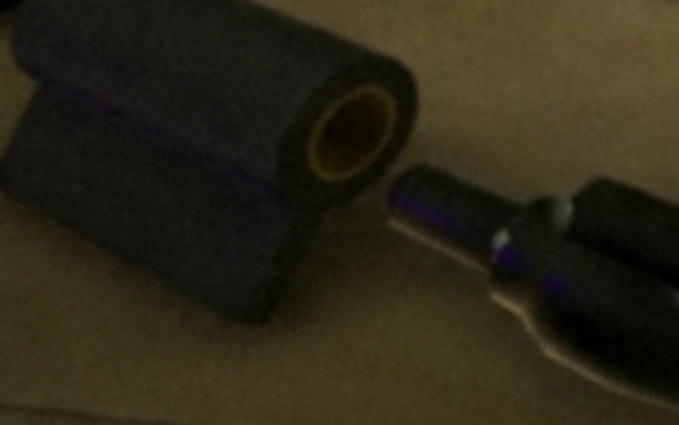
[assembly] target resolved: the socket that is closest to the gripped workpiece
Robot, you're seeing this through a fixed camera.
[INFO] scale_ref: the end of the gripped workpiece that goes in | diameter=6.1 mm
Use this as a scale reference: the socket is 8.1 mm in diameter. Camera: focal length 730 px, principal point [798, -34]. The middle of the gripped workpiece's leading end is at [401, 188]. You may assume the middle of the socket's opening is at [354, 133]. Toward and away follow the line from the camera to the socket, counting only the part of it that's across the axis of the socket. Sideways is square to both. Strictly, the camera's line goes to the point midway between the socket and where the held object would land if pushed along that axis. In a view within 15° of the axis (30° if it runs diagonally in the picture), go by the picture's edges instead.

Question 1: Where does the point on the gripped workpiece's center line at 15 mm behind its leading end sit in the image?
[536, 251]
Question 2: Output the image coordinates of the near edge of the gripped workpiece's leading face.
[382, 180]
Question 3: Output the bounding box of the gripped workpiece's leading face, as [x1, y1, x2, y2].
[373, 156, 427, 220]
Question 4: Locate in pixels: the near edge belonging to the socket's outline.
[326, 119]
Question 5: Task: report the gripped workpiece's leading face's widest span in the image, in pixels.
74
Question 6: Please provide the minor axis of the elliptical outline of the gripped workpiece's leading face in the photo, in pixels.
39
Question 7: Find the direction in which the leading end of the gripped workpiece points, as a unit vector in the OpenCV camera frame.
[-0.92, -0.28, 0.27]
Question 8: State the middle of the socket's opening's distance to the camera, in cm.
8.3 cm
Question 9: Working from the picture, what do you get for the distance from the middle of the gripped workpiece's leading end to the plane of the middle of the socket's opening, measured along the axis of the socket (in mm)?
7.5
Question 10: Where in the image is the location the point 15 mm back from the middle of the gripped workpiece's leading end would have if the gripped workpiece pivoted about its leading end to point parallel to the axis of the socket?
[537, 250]
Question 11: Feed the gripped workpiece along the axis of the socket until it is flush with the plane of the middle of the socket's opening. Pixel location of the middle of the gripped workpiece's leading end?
[339, 160]
